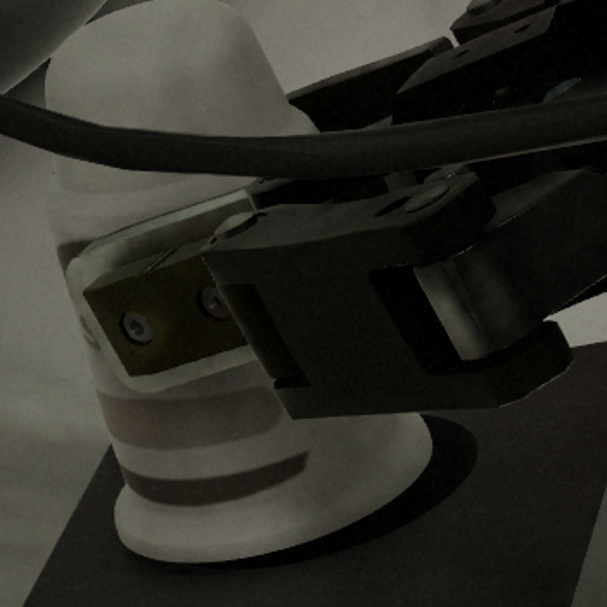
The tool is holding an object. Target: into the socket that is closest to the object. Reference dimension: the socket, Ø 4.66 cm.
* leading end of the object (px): (274, 484)
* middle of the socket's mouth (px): (318, 489)
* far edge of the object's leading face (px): (257, 426)
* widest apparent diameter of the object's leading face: 326 px
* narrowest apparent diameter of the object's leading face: 125 px
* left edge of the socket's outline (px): (160, 538)
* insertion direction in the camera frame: [0.25, 0.91, 0.32]
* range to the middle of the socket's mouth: 63.5 cm
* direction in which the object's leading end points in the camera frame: [0.24, 0.91, 0.32]
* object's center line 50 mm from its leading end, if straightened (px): (175, 162)
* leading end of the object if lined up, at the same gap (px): (313, 472)
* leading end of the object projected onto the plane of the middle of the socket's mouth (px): (279, 501)
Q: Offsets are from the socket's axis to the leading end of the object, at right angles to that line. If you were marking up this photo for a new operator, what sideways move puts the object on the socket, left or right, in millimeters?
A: Right, 5.7 mm
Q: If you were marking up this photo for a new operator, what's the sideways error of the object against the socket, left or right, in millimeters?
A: Left, 5.7 mm
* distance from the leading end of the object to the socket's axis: 5.7 mm
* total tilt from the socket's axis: 0.5°
